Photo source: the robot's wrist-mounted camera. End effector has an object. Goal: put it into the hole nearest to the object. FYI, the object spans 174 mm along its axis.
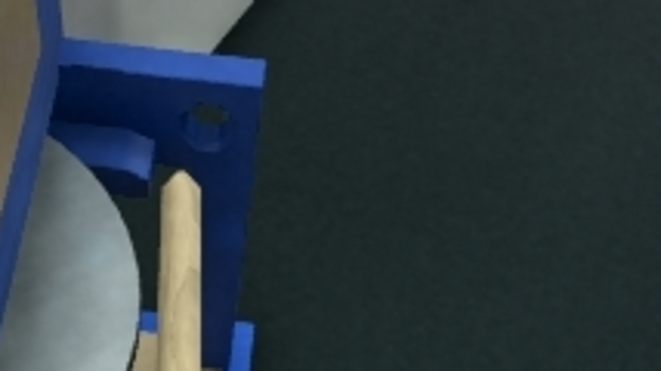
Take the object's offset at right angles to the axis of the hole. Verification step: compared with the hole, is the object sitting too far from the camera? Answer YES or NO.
YES
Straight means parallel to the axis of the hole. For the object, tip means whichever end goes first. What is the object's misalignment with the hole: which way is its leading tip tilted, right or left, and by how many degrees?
Left, 5 degrees
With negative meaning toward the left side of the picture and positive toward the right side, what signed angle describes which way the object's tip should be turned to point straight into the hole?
+5°
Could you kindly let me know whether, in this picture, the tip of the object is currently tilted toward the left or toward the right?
The tip is tilted toward the left.
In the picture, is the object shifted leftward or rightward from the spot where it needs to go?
It's shifted leftward.
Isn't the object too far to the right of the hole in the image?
No
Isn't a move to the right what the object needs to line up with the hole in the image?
Yes
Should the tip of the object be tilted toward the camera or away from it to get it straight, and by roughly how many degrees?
Toward the camera, 11°
